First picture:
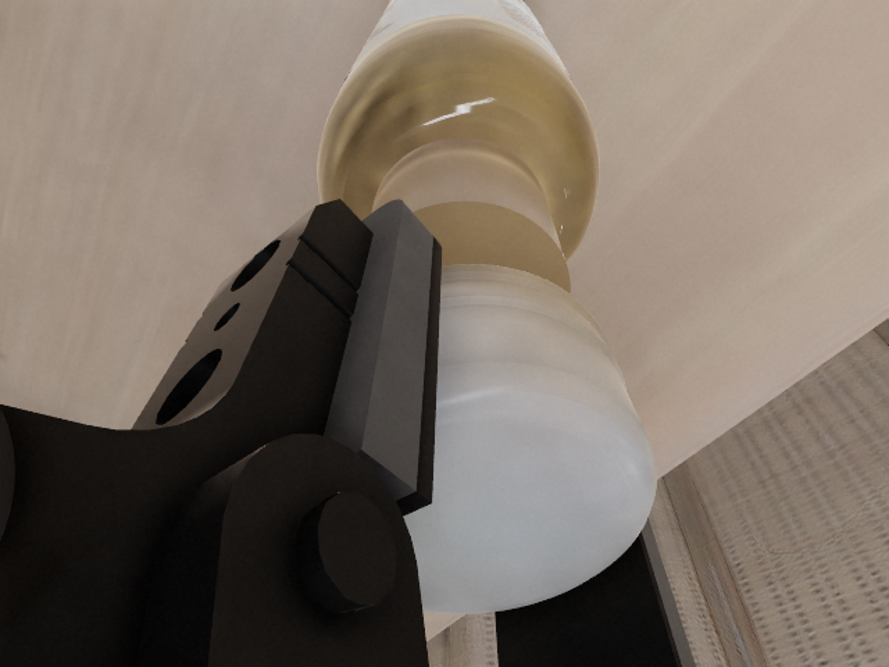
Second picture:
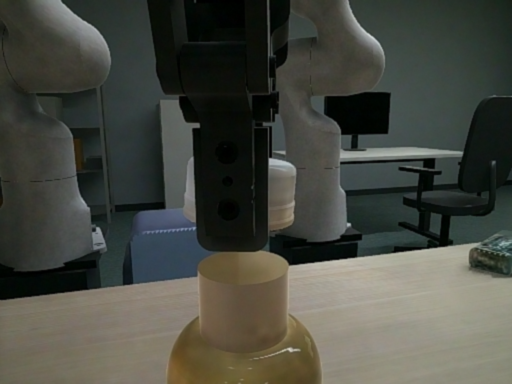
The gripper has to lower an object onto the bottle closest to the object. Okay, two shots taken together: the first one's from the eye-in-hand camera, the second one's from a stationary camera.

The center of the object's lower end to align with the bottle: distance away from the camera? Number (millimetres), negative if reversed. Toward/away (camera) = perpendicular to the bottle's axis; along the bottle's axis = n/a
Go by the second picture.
+1.0
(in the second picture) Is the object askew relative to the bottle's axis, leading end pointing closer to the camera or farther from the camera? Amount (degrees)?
0 deg
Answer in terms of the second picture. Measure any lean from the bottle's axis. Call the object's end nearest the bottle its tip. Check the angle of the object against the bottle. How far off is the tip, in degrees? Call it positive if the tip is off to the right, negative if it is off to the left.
-5°
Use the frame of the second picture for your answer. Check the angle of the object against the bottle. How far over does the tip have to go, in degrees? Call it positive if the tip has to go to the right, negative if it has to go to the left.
+5°
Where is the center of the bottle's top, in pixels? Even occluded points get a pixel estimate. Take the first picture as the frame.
(462, 300)
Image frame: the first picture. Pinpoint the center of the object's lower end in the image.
(462, 395)
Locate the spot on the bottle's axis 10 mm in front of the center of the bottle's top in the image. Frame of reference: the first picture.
(464, 339)
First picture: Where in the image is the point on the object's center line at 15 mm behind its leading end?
(473, 482)
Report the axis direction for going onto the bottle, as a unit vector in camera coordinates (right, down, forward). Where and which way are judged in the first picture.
[0.00, -0.63, 0.78]
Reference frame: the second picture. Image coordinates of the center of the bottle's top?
(243, 265)
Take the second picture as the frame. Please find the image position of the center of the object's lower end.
(238, 215)
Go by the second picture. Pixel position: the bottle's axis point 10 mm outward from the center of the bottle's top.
(243, 240)
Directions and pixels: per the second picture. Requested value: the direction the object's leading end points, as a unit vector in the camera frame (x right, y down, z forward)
[-0.08, 0.98, 0.18]
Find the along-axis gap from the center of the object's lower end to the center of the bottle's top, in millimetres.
20.0
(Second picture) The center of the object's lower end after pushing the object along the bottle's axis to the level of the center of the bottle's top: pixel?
(239, 266)
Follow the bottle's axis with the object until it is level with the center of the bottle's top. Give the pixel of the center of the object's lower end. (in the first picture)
(460, 309)
